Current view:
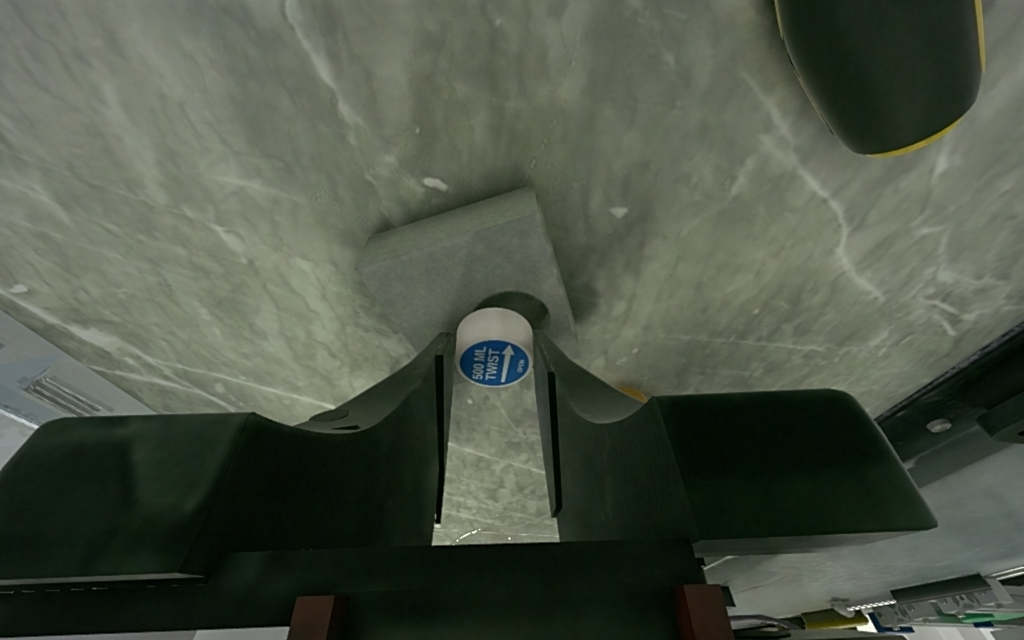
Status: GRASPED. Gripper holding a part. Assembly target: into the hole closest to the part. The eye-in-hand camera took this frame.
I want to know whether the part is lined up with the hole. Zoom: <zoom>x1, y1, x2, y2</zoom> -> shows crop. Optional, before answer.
<zoom>420, 220, 630, 430</zoom>
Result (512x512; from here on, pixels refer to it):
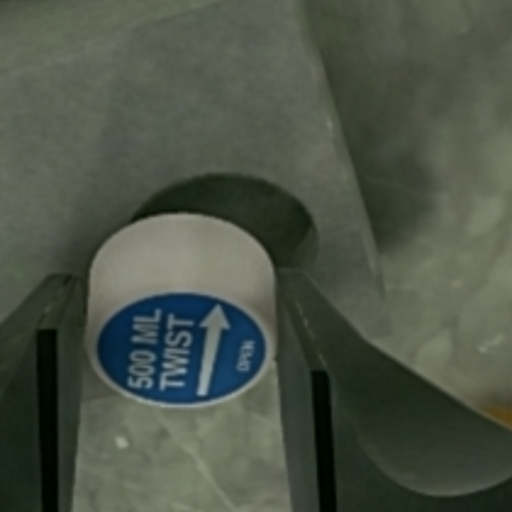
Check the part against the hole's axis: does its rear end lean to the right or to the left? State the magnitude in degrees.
1° right
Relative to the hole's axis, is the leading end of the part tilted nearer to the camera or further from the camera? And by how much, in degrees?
0°
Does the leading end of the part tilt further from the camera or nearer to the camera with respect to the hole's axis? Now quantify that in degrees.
0°
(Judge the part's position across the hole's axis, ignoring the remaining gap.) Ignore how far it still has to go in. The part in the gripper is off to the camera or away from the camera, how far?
Away from the camera, 5.1 mm.
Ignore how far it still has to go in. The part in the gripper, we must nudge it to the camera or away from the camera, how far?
To the camera, 5.1 mm.
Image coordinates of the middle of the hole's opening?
(221, 248)
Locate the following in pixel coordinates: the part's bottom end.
(182, 282)
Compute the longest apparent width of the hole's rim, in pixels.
194
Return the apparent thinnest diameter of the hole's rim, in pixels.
141
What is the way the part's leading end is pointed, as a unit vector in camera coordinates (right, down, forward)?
[-0.02, -0.68, 0.74]
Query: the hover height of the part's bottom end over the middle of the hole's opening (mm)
2.6
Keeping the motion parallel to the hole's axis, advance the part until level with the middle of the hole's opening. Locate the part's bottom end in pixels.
(182, 271)
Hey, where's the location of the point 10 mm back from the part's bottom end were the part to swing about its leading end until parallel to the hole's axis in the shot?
(181, 328)
